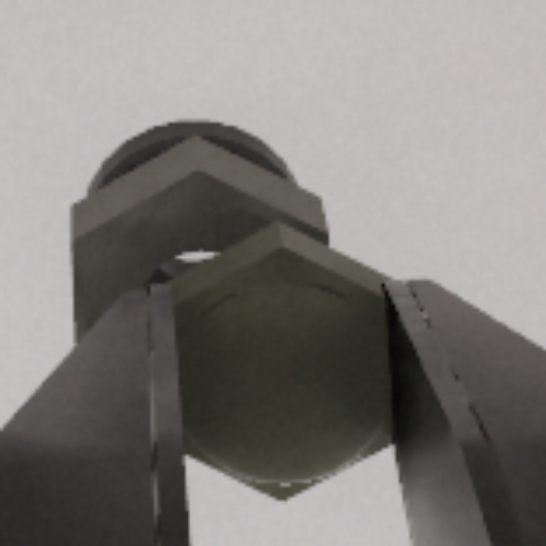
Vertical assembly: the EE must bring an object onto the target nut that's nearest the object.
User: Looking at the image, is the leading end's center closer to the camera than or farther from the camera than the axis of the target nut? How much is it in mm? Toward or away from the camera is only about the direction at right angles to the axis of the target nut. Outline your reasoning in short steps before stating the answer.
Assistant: Leading end at x=276, y=342, target nut at x=202, y=311
Gap along the axis ≈ 1.9 mm
Pushed straight on, it lands at x=274, y=326
Its miss has a component of 24.8 px farther from the camera
Scale that way ≈ 16.5 px/mm
Offset = 24.8 / 16.5 = 1.5 mm
Final answer: farther, 1.5 mm
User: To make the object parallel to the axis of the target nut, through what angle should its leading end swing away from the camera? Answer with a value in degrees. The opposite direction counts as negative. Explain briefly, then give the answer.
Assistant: If it were straight, the object would be seen about 27° from end-on
It's seen about 27° from end-on
Its rear end leans 27 - 27 = 0°
Final answer: 0
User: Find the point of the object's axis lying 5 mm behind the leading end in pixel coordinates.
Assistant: x=284, y=385
